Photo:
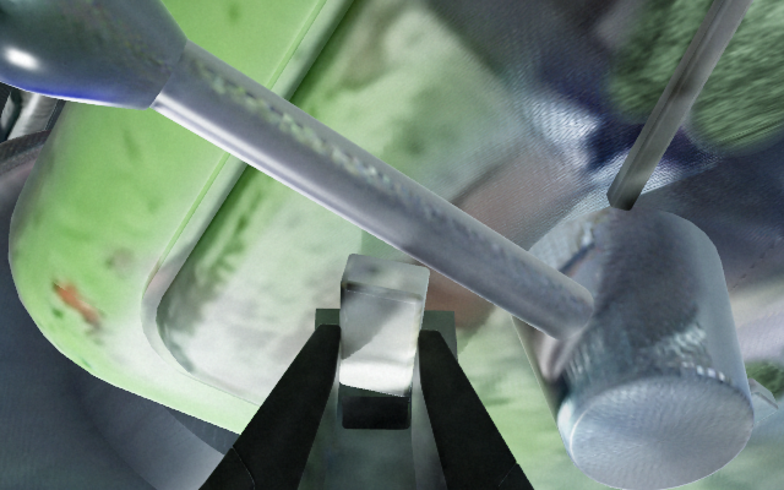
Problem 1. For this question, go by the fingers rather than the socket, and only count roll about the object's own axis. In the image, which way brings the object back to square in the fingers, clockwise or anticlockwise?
anticlockwise
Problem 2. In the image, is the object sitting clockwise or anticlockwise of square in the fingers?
clockwise
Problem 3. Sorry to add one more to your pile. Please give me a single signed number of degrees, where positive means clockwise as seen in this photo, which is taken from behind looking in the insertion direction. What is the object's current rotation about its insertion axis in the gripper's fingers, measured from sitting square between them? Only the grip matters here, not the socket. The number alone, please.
10
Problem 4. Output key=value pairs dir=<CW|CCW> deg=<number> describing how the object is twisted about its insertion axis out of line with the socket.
dir=CW deg=12
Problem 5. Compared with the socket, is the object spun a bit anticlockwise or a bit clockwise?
clockwise
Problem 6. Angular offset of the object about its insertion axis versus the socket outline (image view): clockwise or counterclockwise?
clockwise
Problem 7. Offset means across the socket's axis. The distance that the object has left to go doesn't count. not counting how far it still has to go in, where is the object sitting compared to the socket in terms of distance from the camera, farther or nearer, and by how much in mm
nearer, 6 mm
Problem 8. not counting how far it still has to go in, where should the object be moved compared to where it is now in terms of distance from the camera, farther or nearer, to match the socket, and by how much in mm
farther, 6 mm
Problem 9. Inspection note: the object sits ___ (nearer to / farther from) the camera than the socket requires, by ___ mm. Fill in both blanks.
Nearer to, 6 mm
